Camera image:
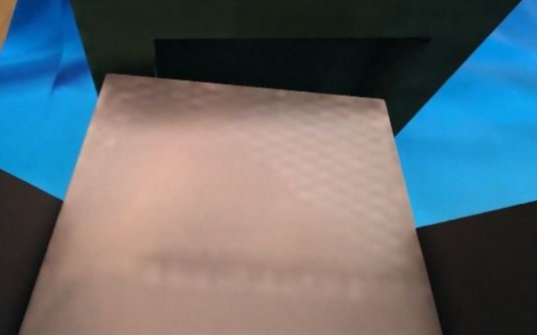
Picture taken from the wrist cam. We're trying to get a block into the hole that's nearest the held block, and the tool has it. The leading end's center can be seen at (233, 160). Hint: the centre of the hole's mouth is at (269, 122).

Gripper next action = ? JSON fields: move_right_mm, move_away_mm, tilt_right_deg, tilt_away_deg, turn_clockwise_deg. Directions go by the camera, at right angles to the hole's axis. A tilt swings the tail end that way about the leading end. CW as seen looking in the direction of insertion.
{"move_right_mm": 11.5, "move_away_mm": -4.1, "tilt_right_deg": 9, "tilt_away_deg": 6, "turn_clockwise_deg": 1}
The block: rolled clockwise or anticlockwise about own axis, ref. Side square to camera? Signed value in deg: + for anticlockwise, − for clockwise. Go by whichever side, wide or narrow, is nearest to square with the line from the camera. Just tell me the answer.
-3.8
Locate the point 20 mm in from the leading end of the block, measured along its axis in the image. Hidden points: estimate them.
(229, 232)
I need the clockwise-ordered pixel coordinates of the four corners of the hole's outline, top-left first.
(151, 38), (433, 37), (333, 167), (163, 177)
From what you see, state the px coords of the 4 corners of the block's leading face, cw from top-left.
(105, 70), (385, 98), (310, 214), (138, 200)
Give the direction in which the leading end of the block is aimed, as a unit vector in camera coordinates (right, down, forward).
[0.06, -0.81, 0.58]
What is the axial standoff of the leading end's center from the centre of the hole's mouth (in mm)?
8
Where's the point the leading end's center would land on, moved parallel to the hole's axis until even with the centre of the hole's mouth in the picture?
(229, 136)
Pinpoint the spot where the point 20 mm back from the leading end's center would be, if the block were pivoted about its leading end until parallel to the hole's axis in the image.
(243, 233)
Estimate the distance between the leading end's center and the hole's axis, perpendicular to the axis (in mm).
12
